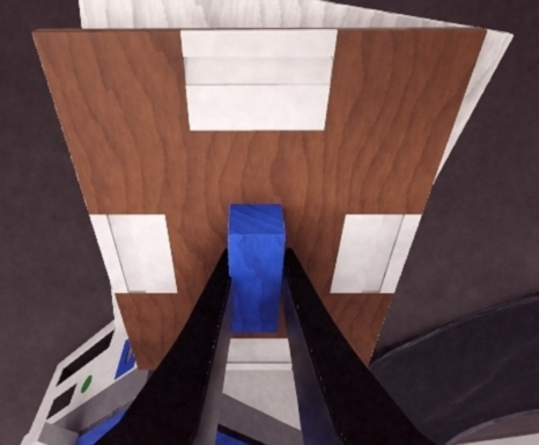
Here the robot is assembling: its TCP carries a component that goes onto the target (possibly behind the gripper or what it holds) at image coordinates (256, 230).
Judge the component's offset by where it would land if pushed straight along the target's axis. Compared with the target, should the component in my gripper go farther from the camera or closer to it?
It should go closer to the camera.
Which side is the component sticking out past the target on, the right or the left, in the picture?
left
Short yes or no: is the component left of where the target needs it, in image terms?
Yes
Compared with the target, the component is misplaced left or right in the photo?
Left
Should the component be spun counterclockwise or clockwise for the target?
Clockwise
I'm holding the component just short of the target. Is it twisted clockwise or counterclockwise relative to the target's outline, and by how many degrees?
Counterclockwise, 8 degrees.
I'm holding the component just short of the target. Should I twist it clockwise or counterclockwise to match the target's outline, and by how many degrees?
Clockwise, 8 degrees.
